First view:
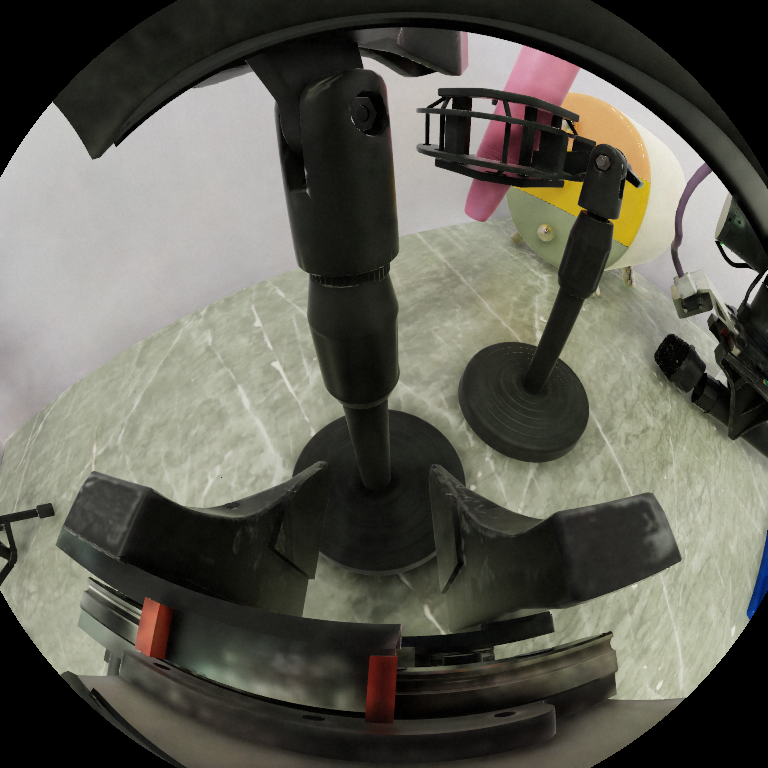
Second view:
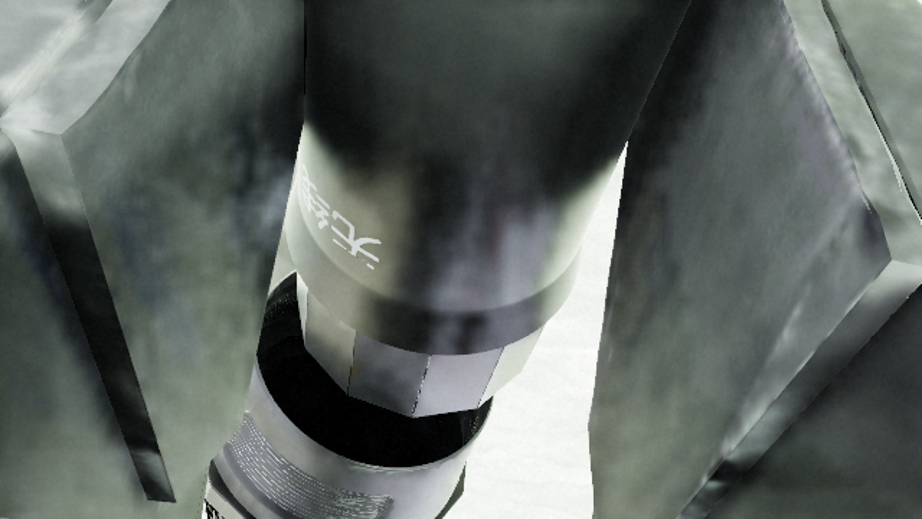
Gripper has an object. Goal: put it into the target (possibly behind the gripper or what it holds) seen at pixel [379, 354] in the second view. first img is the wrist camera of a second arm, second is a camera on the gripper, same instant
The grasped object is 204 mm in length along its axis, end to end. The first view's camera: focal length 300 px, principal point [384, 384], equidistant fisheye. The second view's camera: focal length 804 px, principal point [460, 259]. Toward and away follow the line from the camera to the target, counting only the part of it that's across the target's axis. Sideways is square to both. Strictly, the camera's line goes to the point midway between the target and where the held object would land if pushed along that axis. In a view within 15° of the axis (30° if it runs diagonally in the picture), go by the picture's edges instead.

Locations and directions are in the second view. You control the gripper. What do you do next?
Tilt the object's tail end 9.6° right and 10.8° away from the camera, pivoting on its leading end. Move the object 1.6 mm left and 4.1 mm towards the camera. Then guide it straight in.
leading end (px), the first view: [698, 387]
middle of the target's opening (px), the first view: [695, 378]
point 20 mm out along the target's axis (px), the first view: [706, 390]
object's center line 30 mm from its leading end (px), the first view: [717, 400]
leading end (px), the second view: [418, 307]
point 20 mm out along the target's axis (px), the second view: [422, 279]
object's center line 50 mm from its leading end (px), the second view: [474, 59]
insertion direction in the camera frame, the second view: [-0.38, 0.63, 0.68]
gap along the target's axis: 9.9 mm
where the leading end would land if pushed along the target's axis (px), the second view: [398, 342]
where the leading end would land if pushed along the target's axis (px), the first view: [693, 381]
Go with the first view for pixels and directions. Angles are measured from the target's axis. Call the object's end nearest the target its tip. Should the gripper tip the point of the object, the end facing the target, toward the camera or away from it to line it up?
Away from it
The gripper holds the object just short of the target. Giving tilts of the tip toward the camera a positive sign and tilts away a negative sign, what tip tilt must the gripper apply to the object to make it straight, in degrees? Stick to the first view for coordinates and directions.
-7.7°
